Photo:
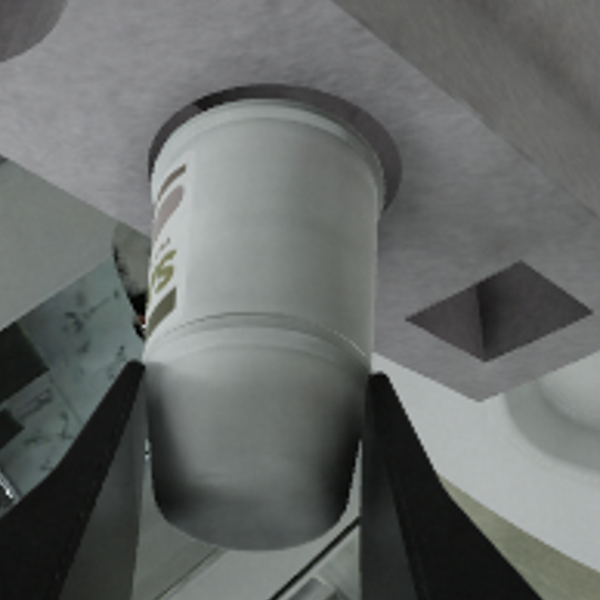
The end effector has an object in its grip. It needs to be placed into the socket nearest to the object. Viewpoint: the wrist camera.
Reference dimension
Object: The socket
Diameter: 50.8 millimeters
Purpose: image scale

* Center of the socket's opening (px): x=274, y=176
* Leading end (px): x=268, y=189
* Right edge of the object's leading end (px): x=383, y=194
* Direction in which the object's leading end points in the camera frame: [0.02, -0.63, 0.78]
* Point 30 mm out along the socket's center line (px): x=269, y=304
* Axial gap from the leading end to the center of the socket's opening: 3.3 mm
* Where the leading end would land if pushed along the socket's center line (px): x=268, y=176
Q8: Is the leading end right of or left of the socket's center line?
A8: Left
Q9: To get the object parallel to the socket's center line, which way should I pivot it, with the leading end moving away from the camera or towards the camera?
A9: Towards
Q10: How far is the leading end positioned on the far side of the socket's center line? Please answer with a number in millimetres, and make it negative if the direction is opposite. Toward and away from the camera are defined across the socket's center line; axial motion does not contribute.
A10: 0.1
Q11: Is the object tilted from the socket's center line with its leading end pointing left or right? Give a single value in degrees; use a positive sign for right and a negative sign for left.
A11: 0
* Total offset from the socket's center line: 1.1 mm
